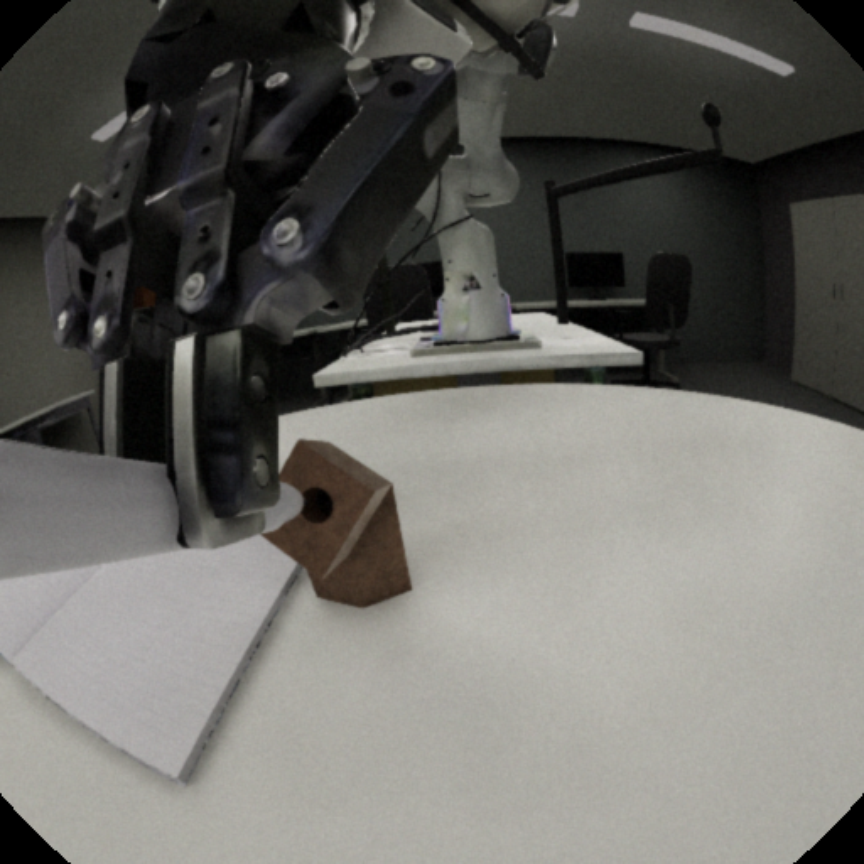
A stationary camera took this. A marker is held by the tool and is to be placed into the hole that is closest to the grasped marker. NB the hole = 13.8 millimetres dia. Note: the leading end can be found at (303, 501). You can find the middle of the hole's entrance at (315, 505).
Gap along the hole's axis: 11 mm
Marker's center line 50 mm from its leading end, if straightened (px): (223, 524)

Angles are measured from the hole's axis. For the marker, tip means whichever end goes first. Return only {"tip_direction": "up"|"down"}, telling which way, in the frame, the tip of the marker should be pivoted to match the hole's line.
{"tip_direction": "up"}

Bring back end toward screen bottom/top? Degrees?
Toward screen bottom, 5°
